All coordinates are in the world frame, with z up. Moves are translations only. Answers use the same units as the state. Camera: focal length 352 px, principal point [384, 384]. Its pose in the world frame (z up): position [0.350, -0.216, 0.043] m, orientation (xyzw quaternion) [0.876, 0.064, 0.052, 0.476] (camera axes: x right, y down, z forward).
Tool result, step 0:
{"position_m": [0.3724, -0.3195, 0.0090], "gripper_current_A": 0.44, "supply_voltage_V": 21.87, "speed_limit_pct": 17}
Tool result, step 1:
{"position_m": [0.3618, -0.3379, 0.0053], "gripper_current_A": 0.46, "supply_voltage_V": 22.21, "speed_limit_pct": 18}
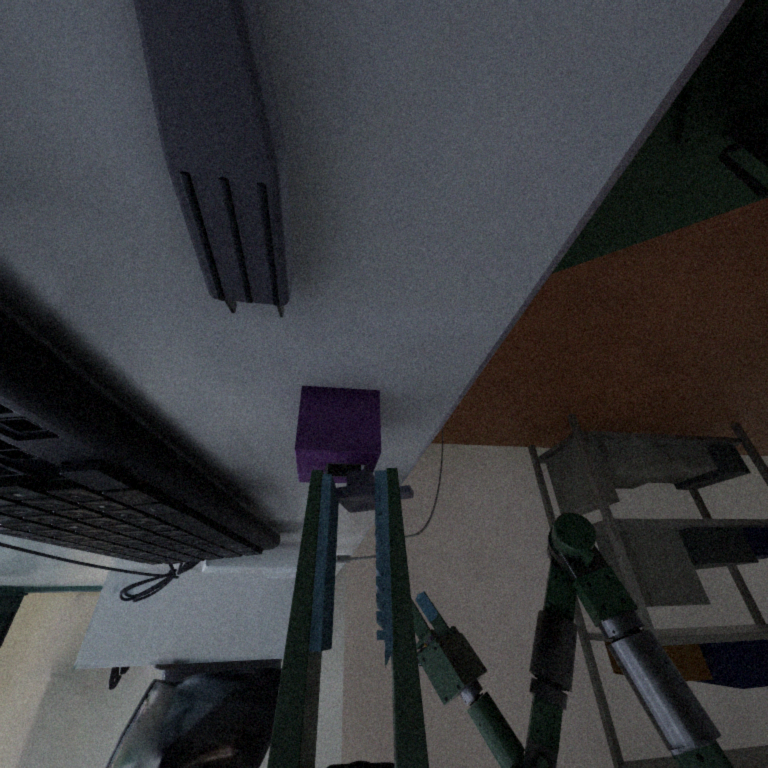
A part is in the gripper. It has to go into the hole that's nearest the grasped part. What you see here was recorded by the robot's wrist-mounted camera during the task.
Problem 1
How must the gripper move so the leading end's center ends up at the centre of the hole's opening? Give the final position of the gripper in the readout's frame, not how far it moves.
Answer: [0.3555, -0.3384, 0.0035]
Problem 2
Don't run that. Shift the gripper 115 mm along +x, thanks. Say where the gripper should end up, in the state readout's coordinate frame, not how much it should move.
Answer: [0.4768, -0.3379, 0.0053]
